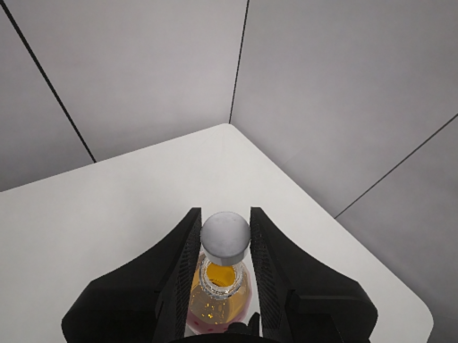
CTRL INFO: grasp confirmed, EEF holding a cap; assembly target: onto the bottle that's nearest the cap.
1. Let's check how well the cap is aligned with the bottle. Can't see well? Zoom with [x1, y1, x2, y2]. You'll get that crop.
[160, 180, 290, 310]
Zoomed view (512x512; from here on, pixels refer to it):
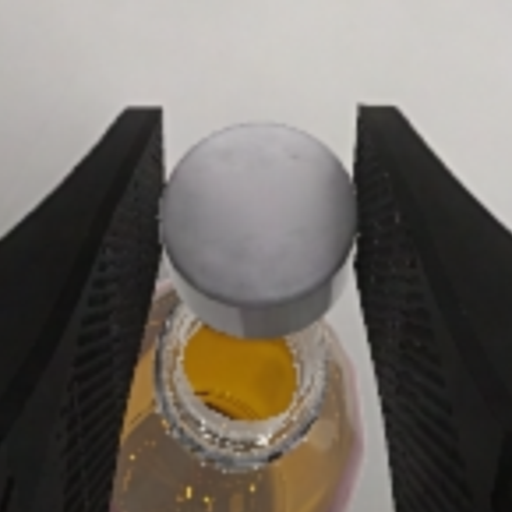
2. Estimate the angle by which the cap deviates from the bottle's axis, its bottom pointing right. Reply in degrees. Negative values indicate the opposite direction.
+9.4
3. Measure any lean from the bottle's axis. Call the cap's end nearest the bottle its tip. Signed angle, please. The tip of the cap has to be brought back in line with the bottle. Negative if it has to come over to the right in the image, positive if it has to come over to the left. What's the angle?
9.4°
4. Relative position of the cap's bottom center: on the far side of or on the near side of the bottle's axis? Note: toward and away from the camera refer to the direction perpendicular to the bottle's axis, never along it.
far side
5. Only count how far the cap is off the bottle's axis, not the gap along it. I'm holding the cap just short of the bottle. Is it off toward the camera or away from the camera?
It's off away from the camera.
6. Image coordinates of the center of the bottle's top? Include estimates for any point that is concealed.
(250, 338)
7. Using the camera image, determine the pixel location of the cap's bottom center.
(260, 242)
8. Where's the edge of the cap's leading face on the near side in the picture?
(227, 335)
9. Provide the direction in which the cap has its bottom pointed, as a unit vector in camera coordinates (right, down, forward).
[0.01, 0.73, 0.69]
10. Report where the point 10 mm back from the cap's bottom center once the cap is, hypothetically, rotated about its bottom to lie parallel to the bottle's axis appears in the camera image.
(268, 217)
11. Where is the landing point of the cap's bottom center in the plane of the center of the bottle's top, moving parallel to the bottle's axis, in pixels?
(255, 259)
